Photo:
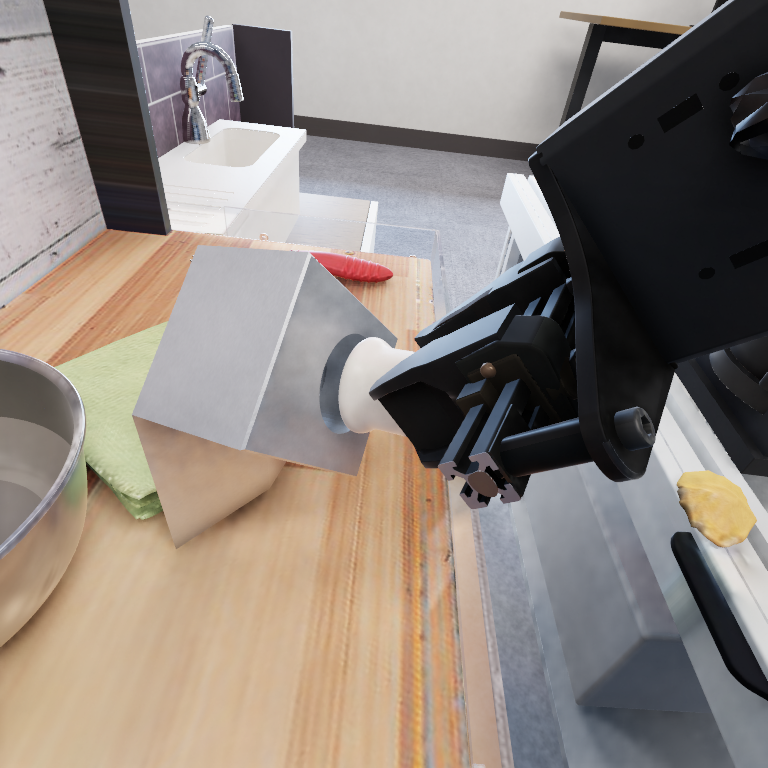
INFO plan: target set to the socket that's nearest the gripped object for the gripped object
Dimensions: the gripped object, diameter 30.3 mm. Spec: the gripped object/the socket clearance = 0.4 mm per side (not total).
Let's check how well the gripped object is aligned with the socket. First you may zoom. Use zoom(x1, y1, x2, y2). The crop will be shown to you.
zoom(230, 300, 410, 480)
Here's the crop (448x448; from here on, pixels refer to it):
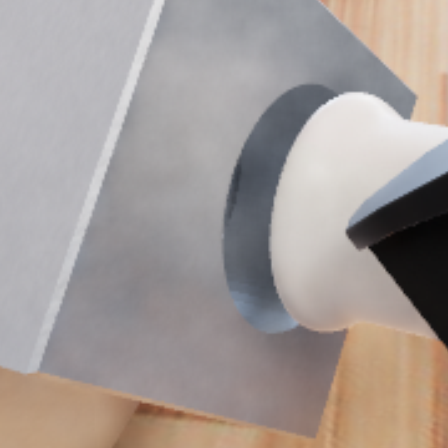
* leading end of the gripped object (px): (333, 210)
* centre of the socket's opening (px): (298, 209)
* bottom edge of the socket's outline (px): (272, 333)
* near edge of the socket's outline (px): (227, 194)
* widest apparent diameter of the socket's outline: 253 px
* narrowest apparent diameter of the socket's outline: 131 px
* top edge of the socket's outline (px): (324, 85)
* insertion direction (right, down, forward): [-0.87, -0.18, 0.46]
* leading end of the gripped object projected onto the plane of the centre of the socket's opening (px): (319, 207)

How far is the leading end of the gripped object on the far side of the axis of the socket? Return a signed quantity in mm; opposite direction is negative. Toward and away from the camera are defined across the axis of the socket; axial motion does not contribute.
5.1

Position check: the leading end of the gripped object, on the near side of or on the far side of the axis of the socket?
far side

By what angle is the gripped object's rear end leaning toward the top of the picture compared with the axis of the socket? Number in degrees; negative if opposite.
0
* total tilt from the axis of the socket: 0°
